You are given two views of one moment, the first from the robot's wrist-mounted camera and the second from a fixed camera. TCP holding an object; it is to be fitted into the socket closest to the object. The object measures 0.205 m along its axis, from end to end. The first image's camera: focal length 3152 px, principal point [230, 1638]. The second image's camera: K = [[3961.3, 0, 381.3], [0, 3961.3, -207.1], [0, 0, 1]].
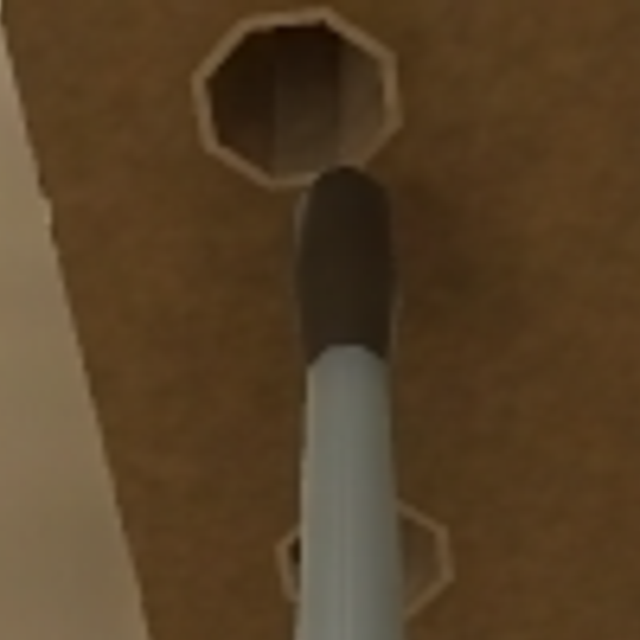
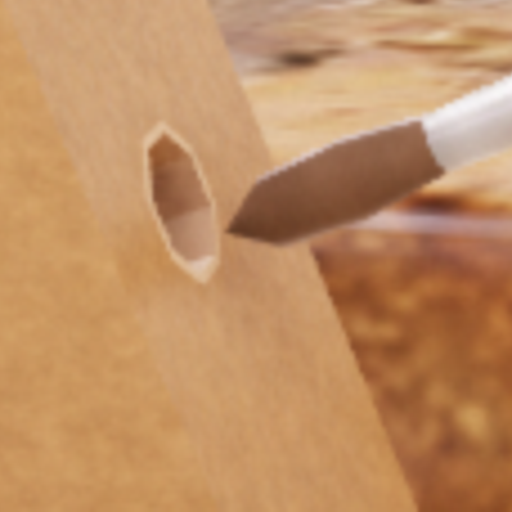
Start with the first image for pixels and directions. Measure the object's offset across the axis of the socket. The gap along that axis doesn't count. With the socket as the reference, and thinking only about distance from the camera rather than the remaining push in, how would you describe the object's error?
Further from the camera than the target
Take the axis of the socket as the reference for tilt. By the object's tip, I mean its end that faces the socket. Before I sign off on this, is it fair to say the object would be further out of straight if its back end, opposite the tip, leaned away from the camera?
No
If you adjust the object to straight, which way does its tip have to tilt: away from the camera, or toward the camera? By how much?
Toward the camera, 4 degrees
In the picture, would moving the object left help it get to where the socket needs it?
Yes
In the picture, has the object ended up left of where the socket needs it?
No
